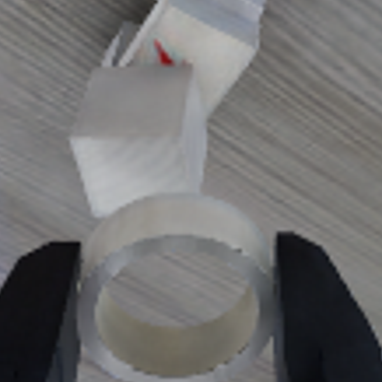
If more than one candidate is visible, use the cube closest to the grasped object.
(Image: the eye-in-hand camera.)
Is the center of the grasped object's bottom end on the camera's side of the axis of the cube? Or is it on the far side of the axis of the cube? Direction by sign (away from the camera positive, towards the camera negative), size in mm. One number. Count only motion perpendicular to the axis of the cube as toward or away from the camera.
-13
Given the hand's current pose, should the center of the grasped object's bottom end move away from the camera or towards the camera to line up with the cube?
away
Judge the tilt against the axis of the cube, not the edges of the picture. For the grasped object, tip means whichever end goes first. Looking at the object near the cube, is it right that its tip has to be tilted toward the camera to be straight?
Yes
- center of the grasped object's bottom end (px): (177, 269)
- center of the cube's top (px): (134, 178)
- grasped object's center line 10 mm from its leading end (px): (177, 299)
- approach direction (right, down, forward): [0.04, -0.56, 0.83]
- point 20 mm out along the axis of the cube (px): (120, 235)
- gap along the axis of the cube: 38 mm
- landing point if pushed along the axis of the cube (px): (196, 154)
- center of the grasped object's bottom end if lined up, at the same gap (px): (106, 293)
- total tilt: 14°
